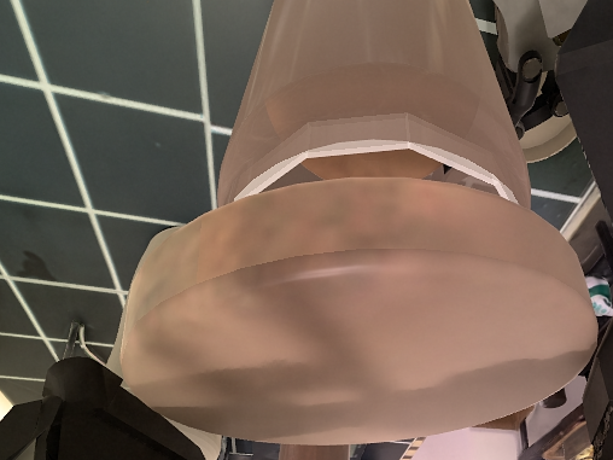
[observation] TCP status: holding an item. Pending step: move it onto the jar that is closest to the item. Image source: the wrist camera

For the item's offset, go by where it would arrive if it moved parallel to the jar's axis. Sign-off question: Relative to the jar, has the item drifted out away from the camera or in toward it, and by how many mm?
In toward the camera, 15 mm
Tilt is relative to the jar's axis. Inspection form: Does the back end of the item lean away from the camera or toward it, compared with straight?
The back end leans 10° away from the camera.
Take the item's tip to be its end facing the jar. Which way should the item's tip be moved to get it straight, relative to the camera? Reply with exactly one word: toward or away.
away
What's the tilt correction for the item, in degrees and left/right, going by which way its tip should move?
4° right
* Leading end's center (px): (362, 329)
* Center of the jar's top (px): (377, 286)
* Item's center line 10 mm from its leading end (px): (364, 365)
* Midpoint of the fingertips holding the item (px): (361, 316)
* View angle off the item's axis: 62°
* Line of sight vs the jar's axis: 47°
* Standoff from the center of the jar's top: 29 mm
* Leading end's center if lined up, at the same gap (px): (379, 361)
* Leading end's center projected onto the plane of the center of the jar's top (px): (362, 252)
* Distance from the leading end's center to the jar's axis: 16 mm
